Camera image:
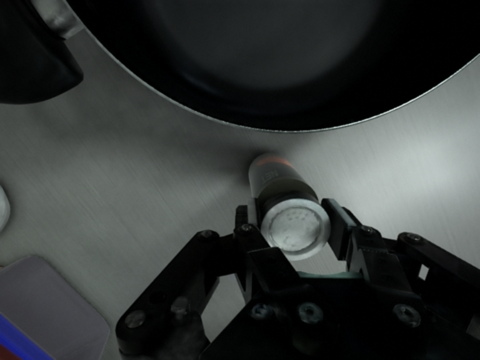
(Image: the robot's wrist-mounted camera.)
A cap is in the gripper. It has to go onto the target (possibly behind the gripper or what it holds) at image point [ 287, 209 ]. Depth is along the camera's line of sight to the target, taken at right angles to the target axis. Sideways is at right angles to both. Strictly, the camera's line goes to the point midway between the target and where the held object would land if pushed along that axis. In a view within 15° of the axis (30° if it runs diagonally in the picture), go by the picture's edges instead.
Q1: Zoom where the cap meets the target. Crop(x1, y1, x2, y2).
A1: crop(220, 150, 340, 270)
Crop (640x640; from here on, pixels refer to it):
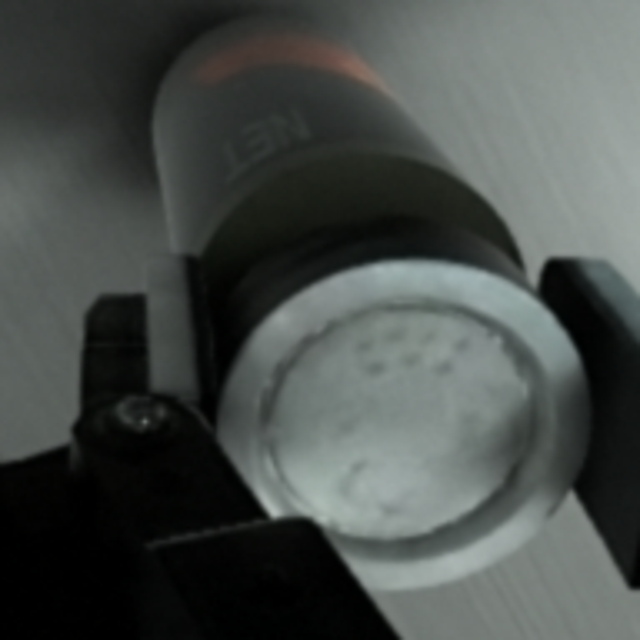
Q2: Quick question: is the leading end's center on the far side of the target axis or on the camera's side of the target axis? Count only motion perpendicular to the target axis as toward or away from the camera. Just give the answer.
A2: Far side
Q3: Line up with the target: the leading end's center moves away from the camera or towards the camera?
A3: Towards
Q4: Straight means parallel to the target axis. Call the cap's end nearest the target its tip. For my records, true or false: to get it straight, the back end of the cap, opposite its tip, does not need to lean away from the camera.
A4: True
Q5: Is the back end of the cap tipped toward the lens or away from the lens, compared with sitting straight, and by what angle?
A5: Away from the lens, 4°
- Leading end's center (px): [377, 376]
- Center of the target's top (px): [357, 317]
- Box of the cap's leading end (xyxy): [203, 215, 552, 523]
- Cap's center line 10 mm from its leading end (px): [395, 421]
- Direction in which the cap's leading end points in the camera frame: [-0.01, -0.35, 0.94]
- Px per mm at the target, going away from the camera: 7.8
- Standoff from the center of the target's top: 5.1 mm
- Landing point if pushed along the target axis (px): [369, 357]
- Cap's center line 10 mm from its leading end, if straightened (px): [395, 416]
